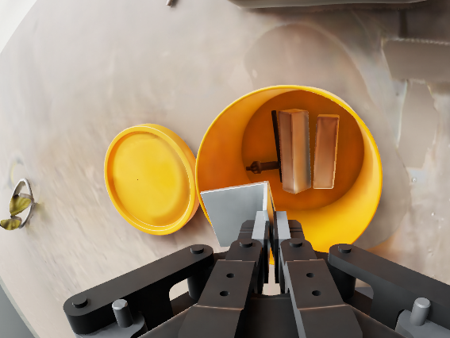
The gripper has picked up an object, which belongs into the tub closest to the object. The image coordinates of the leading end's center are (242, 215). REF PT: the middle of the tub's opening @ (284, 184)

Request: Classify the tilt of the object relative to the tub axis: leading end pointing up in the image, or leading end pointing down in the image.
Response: up
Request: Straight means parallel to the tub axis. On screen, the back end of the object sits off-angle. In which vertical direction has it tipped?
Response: Down
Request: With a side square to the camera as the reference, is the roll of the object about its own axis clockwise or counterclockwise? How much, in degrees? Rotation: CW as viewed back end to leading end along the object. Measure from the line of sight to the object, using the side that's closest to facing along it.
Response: counterclockwise, 25 deg
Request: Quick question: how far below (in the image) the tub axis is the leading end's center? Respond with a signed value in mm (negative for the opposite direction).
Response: +18.7
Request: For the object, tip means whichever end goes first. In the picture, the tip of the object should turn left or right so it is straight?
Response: right
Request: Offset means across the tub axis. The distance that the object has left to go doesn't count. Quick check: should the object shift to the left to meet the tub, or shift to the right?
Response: It should shift to the right.
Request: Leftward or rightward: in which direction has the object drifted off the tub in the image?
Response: Leftward
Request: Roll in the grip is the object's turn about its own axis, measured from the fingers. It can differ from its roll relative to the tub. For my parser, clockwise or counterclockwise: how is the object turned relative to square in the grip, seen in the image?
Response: counterclockwise
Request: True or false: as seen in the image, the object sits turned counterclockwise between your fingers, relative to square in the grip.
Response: True
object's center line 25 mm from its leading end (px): (237, 238)
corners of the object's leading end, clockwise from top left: (201, 191), (268, 178), (282, 238), (220, 248)
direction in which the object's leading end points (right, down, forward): [-0.01, -0.39, 0.92]
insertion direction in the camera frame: [0.20, -0.33, 0.92]
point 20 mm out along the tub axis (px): (277, 197)
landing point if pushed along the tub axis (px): (246, 210)
